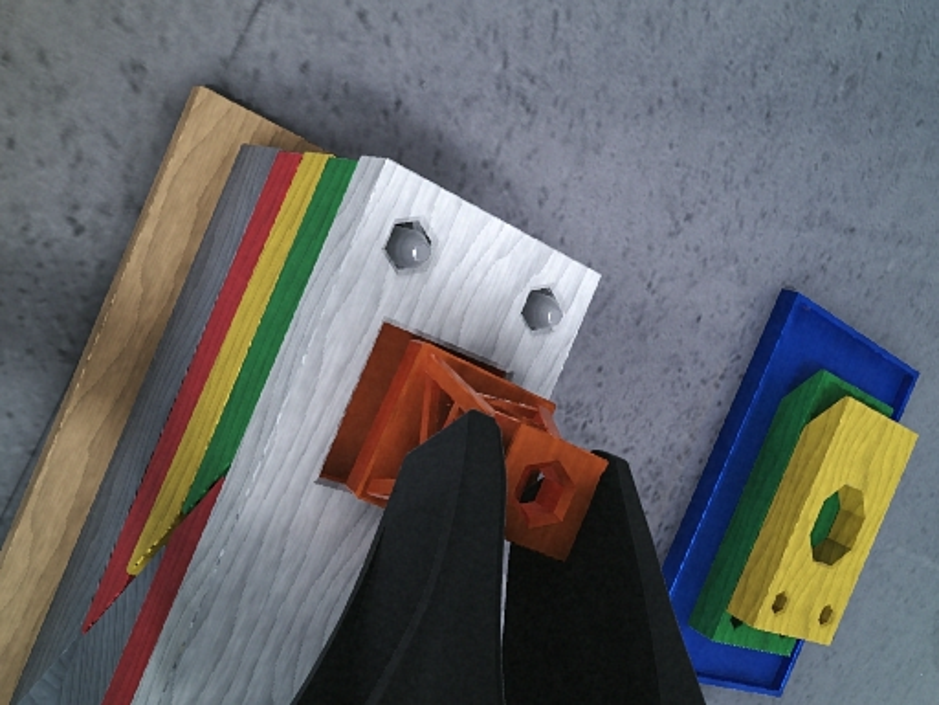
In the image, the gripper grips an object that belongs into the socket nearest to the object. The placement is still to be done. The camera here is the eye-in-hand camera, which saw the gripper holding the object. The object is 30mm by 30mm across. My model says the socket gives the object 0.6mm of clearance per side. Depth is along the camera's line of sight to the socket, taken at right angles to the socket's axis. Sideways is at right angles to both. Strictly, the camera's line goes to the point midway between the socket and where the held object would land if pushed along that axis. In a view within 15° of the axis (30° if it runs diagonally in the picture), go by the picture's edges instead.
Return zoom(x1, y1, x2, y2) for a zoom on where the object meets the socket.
zoom(120, 180, 640, 700)
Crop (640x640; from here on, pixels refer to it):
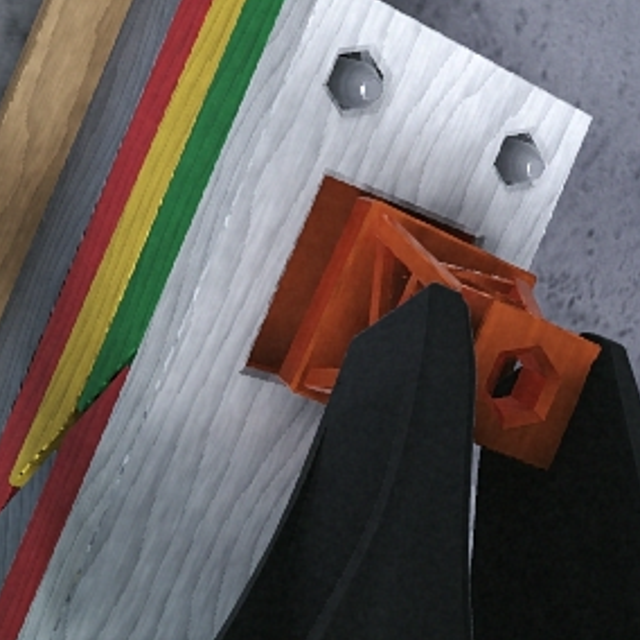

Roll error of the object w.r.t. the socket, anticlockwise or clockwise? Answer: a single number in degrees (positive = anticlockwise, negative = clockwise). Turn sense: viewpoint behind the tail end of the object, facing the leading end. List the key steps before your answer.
Across its leading end, its midline runs from [360, 410] to [439, 233]
Matched to the socket, that would run from [365, 412] to [435, 231]
So it's rolled about 3° clockwise
Answer: -3

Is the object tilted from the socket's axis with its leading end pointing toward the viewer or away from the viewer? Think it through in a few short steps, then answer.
Leading end at [400, 321]
30 mm back along its center line: [483, 365]
If it were straight, that would be at [514, 391]
The difference has a component of 36.8 px toward the viewer
At about 5.63 px/mm, that's 36.8 / 5.63 = 6.5 mm
Its tail end leans asin(6.5 / 30) = 13° that way, so its leading end points away from the viewer
Answer: away

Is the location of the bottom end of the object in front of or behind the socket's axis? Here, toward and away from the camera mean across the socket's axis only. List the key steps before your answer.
Leading end at [400, 321], socket at [369, 300]
Gap along the axis ≈ 4.1 mm
Pushed straight in, it lands at [387, 313]
Its miss has a component of 21.7 px away from the viewer
Scale that way ≈ 5.19 px/mm
Offset = 21.7 / 5.19 = 4.2 mm
Answer: behind

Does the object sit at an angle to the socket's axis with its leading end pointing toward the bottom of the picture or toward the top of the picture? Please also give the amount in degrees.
down, 1°

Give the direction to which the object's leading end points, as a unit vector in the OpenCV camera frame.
[-0.39, -0.10, 0.92]

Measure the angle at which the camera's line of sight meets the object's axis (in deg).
24°
